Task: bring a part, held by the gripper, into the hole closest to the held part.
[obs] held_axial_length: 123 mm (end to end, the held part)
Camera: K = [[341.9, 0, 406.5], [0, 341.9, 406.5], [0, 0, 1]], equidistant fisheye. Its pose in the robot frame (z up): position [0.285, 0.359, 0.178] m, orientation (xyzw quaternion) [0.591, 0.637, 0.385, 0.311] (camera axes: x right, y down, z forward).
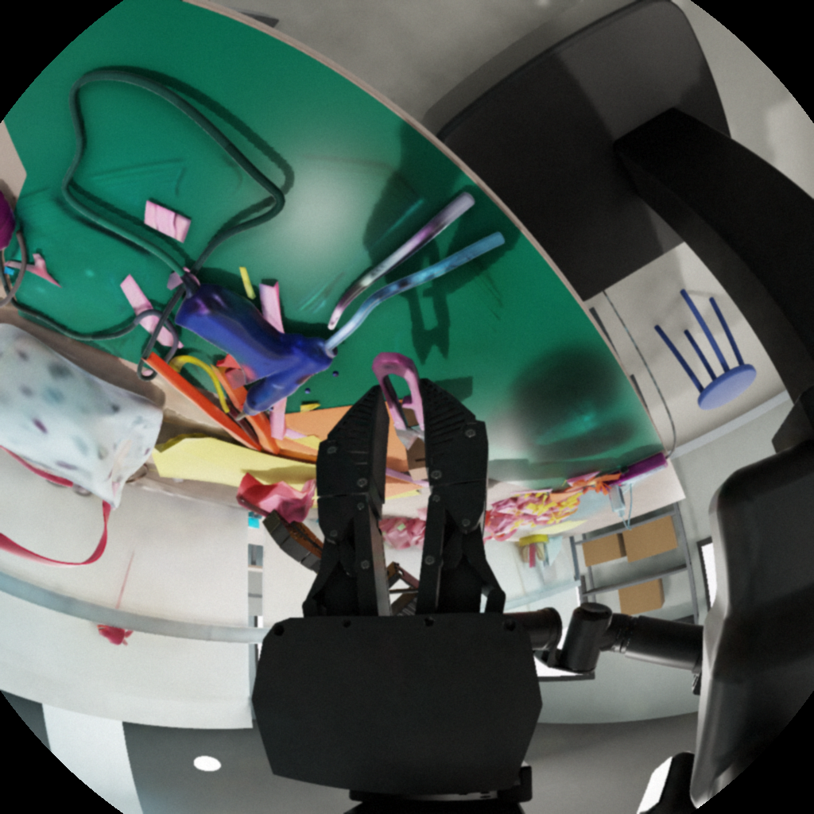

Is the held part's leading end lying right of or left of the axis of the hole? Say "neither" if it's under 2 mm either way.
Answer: left
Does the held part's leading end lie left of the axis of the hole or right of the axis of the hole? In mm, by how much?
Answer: left, 7 mm
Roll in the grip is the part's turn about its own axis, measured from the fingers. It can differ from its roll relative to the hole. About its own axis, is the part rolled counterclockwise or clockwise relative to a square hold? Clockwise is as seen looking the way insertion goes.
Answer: clockwise
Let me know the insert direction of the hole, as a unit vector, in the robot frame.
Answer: [0.96, 0.27, 0.00]
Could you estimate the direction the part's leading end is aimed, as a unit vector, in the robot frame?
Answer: [0.96, 0.27, 0.00]
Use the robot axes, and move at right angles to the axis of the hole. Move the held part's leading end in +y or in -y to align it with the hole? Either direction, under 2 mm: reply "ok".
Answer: +y
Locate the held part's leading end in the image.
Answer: (419, 449)
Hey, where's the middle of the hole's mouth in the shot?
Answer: (430, 458)
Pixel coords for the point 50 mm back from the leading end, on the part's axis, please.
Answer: (409, 421)
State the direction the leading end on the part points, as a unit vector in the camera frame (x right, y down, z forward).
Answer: [0.17, 0.50, 0.85]
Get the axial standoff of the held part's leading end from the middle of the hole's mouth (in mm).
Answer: 26 mm
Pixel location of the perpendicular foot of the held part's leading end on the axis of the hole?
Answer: (427, 447)
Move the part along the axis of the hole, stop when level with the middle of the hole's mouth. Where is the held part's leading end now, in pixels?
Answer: (423, 461)
